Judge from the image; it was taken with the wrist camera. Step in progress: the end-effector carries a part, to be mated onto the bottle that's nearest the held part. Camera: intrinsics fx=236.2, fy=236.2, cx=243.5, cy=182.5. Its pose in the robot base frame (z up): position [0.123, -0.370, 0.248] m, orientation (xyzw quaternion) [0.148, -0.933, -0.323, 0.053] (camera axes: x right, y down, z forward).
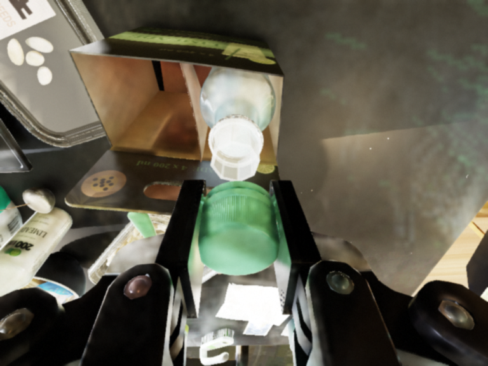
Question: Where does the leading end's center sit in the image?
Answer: [238, 208]
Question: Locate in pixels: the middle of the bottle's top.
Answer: [235, 162]
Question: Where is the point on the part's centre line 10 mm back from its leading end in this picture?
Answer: [238, 229]
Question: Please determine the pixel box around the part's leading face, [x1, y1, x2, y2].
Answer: [202, 180, 272, 231]
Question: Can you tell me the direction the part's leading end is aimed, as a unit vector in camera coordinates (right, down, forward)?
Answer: [-0.03, -0.62, 0.79]
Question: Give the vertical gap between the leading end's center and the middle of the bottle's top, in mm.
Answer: 22.5 mm
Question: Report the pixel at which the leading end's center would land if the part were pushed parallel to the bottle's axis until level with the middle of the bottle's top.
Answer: [239, 171]
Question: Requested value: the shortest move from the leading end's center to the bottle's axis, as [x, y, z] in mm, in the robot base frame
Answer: [2.9, -3.5, 0.0]
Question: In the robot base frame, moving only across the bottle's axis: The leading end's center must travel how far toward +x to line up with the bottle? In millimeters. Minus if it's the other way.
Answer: 2.9
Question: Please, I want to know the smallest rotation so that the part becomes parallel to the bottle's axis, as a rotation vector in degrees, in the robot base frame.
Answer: [0, 1, 0]
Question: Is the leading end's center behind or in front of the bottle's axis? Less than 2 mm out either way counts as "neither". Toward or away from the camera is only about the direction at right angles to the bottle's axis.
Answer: Behind
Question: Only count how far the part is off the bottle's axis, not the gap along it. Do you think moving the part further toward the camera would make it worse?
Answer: No
